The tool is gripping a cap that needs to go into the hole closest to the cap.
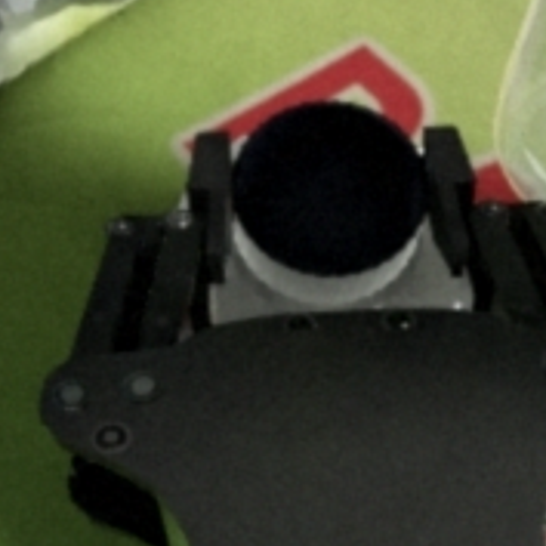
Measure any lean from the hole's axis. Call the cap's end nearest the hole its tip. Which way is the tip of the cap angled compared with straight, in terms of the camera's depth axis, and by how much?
Away from the camera, 10°
